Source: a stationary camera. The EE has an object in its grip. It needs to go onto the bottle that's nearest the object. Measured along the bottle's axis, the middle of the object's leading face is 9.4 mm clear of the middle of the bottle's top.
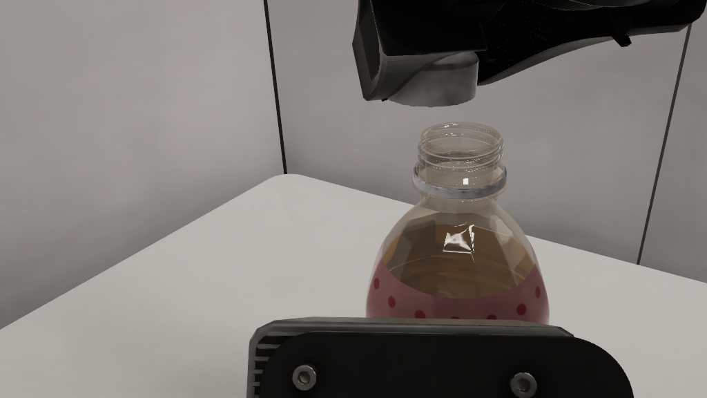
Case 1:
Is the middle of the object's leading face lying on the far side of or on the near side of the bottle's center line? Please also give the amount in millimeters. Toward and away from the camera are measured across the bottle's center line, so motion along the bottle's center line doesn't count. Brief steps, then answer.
Bottom at [429, 93], bottle at [460, 134]
Gap along the axis ≈ 9.4 mm
Pushed straight on, it lands at [429, 120]
Its miss has a component of 13.9 px to the far side
Scale that way ≈ 1.1 px/mm
Offset = 13.9 / 1.1 = 12.6 mm
Final answer: Far side, 12.6 mm
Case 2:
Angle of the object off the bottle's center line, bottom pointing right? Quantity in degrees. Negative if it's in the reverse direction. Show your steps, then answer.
Bottom at [429, 93]
10 mm back along its center line: [430, 62]
If it were straight, that would be at [429, 62]
The difference has a component of 0.7 px right
At about 3.16 px/mm, that's 0.7 / 3.16 = 0.2 mm
Its tail end leans asin(0.2 / 10) = 1° that way, so its bottom points left
Final answer: -1
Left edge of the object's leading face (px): [383, 92]
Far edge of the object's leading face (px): [430, 80]
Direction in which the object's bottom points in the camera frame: [0.03, 0.89, 0.45]
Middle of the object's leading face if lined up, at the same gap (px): [461, 105]
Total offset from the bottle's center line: 16.1 mm
